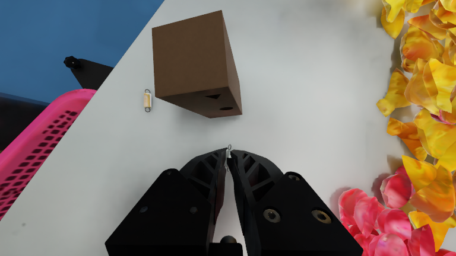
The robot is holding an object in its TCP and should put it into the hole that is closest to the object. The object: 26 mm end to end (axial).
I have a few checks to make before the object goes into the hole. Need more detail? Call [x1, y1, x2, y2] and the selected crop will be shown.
[160, 90, 270, 200]
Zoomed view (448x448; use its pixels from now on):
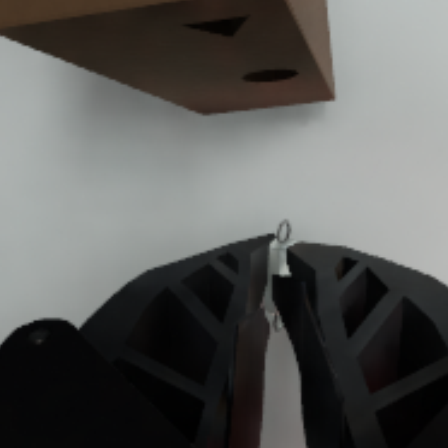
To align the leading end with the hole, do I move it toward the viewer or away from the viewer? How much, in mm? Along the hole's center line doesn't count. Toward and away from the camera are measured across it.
Hard to tell from this view: somewhere between 14.0 mm toward and 4.0 mm toward. A closer look or another angle would help.
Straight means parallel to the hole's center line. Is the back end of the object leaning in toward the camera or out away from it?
away
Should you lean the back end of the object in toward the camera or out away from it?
toward
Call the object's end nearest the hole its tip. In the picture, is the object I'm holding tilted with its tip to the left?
No
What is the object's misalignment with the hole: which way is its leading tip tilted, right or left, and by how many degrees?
Right, 7 degrees
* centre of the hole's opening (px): (270, 76)
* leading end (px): (284, 218)
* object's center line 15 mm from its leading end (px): (281, 283)
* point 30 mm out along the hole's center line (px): (282, 220)
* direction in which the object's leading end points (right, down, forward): [0.04, -0.99, -0.16]
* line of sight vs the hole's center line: 78°
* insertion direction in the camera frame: [-0.09, -0.99, 0.07]
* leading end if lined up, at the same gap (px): (282, 220)
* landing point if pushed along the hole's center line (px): (272, 82)
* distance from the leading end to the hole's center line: 7.4 mm
